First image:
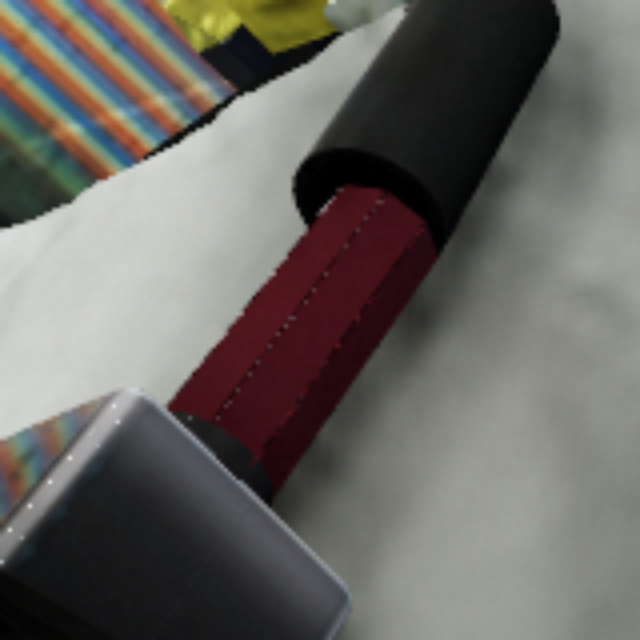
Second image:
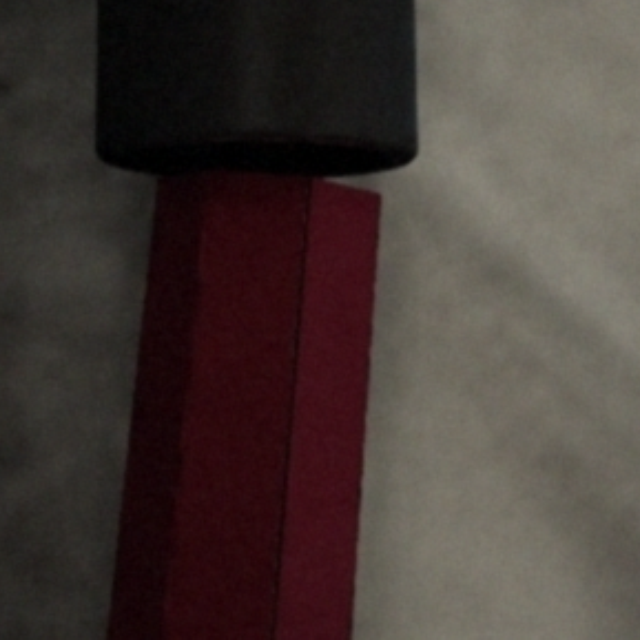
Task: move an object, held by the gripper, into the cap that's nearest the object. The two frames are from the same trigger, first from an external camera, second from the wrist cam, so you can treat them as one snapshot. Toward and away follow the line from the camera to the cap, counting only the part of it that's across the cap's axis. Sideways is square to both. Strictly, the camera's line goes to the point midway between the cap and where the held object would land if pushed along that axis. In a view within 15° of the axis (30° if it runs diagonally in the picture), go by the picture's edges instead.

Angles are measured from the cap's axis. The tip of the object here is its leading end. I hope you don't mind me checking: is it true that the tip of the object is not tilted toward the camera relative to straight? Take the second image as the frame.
Yes
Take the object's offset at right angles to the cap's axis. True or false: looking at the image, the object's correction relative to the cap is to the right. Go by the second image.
False
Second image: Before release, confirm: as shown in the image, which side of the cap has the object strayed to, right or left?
Right
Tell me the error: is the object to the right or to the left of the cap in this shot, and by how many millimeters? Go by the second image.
To the right, 1 millimeter
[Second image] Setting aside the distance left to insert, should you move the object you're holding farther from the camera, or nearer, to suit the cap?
Nearer
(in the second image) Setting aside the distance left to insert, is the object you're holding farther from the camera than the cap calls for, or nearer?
Farther
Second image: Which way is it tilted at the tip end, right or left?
right
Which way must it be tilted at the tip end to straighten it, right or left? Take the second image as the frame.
left
